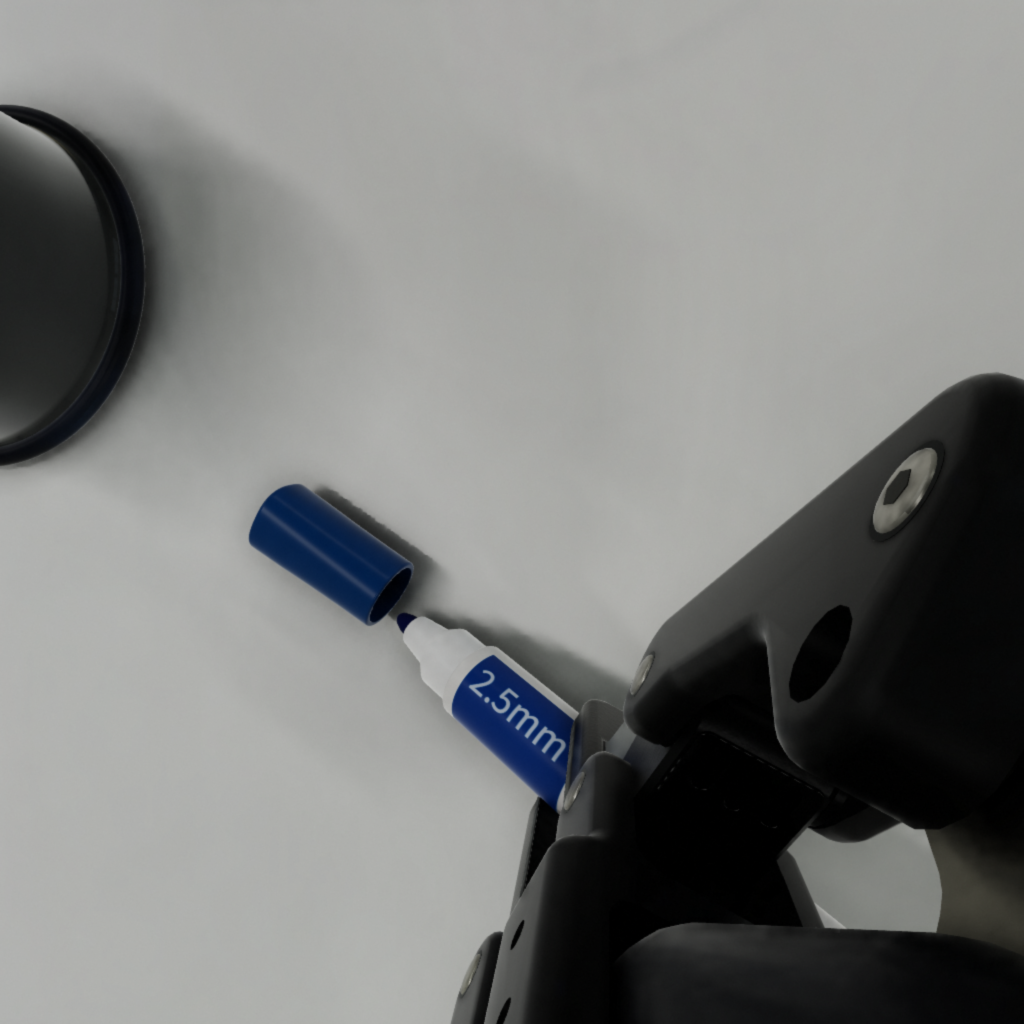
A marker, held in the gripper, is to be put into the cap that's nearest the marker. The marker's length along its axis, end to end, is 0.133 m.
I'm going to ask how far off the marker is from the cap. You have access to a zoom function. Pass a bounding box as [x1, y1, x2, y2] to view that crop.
[300, 520, 500, 720]
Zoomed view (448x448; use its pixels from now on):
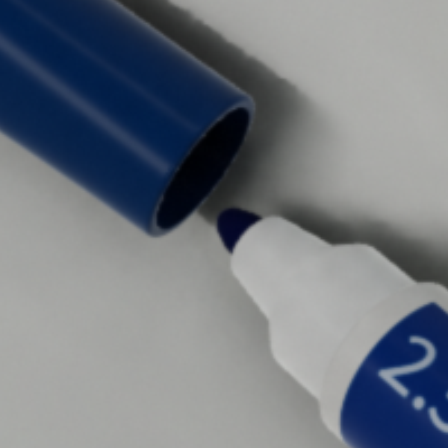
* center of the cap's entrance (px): [203, 168]
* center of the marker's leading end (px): [221, 214]
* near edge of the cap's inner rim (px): [187, 156]
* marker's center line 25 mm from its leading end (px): [394, 363]
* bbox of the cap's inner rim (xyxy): [157, 108, 248, 228]
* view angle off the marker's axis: 52.6 degrees
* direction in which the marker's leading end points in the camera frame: [-0.69, -0.44, 0.58]
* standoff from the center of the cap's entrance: 3.7 mm
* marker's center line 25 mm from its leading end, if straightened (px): [435, 366]
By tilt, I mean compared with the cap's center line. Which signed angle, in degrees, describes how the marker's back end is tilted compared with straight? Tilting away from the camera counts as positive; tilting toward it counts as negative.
-23.3°
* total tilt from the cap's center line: 23.7 degrees
